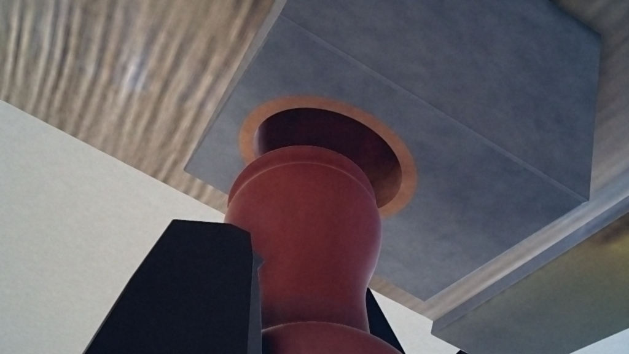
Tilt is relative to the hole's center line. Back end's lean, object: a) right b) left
a
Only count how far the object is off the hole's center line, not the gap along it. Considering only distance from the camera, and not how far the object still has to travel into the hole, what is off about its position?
It is too close to the camera
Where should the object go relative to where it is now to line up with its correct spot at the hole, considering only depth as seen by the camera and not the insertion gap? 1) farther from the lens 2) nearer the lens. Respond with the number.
1
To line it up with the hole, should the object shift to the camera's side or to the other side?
the other side
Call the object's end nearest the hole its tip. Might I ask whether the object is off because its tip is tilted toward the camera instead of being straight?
No
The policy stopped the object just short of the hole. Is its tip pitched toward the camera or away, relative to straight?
Its tip is pitched away from the camera.
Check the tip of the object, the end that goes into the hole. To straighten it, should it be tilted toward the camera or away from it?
Toward the camera
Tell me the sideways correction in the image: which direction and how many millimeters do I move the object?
Right, 1.4 mm
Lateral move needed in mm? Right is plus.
1.4 mm
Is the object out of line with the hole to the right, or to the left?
left
